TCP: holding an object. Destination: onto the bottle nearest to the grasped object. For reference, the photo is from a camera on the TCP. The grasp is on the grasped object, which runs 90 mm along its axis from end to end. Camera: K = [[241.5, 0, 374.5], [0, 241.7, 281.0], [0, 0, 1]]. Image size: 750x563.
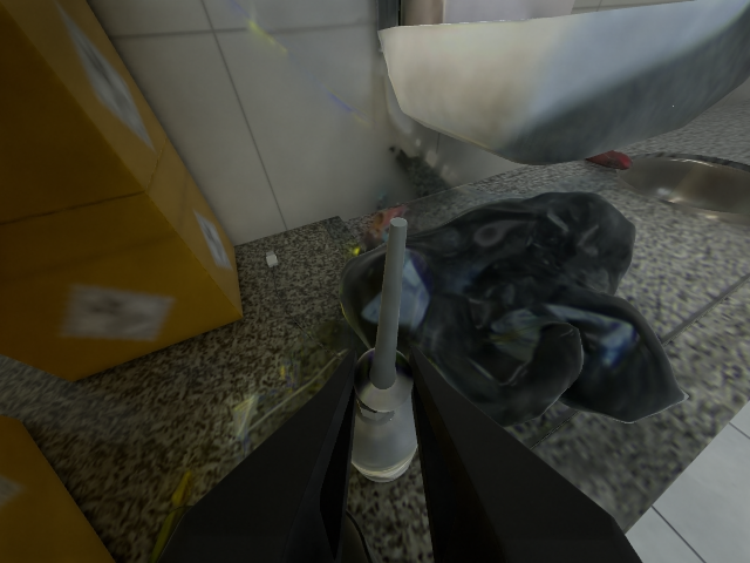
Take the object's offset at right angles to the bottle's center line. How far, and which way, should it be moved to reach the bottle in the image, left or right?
5.1 mm left
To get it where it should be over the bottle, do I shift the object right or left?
left
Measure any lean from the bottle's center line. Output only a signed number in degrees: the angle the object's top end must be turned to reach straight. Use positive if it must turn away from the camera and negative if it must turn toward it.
14
